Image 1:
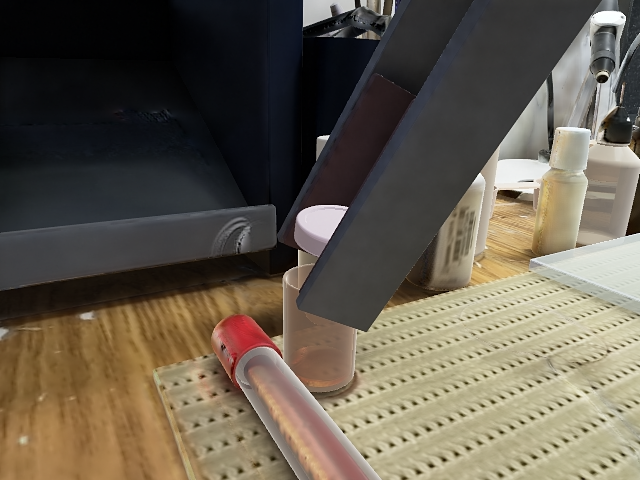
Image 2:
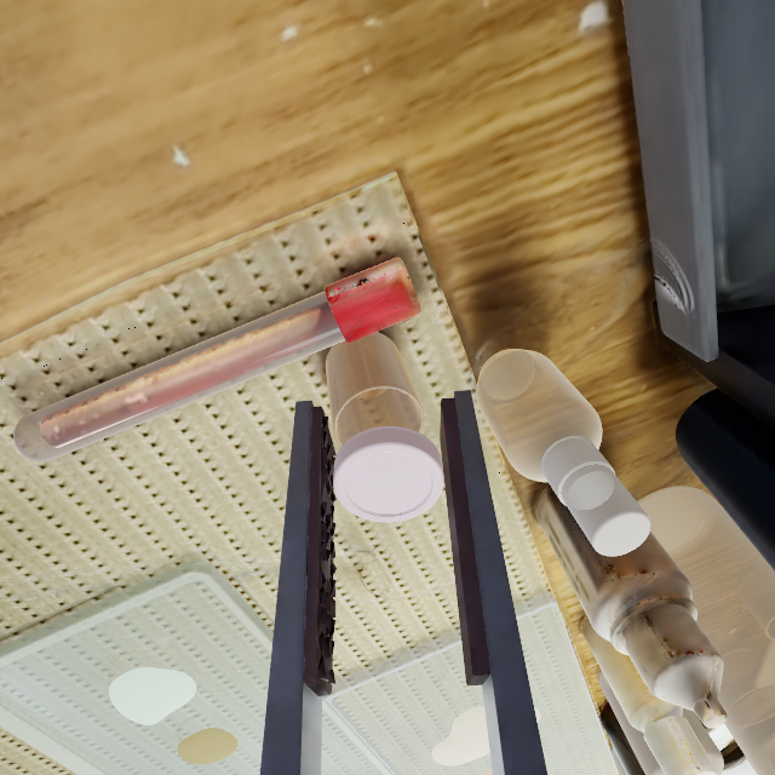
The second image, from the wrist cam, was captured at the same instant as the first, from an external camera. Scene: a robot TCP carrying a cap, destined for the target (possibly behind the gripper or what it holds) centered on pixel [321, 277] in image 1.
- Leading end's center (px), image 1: (337, 240)
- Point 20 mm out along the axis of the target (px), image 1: (323, 207)
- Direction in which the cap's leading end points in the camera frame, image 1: [-0.12, 0.88, 0.45]
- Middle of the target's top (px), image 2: (379, 425)
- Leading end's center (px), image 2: (388, 467)
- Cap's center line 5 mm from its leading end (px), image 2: (388, 483)
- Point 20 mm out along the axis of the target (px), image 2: (394, 480)
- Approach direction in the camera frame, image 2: [-0.17, -0.50, 0.85]
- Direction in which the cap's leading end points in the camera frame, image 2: [-0.01, -0.58, 0.82]
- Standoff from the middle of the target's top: 10.4 mm
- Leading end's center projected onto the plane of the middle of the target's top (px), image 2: (380, 439)
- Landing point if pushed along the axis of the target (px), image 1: (336, 276)
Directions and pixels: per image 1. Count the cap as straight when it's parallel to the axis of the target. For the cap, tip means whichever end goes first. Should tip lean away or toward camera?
toward
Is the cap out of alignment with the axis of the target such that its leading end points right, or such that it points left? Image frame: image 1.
Left
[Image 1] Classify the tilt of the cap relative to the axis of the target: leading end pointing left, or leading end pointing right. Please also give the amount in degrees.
6° left
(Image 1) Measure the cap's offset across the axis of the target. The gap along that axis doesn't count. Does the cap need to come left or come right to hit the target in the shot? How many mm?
Left, 4.0 mm
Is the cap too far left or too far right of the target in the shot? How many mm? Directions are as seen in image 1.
Right, 4.0 mm
